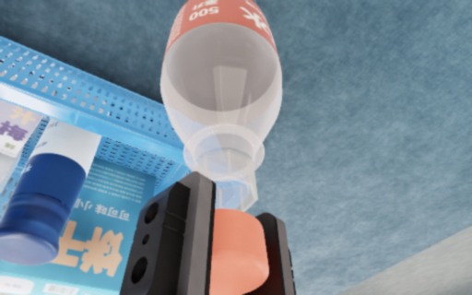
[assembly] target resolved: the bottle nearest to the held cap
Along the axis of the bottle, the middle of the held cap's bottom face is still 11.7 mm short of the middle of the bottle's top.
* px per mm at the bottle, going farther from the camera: 1.7
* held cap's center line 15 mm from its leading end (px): (221, 274)
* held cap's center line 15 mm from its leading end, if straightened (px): (220, 275)
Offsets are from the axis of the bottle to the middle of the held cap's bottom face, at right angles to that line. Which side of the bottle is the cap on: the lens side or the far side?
the far side
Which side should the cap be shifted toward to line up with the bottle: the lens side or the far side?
the lens side
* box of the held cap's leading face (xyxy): [176, 205, 262, 253]
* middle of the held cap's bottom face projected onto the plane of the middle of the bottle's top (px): (219, 203)
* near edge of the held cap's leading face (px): (218, 206)
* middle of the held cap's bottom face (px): (219, 231)
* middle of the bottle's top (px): (225, 197)
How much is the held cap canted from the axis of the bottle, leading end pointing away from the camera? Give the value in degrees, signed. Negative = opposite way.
1
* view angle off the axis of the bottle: 54°
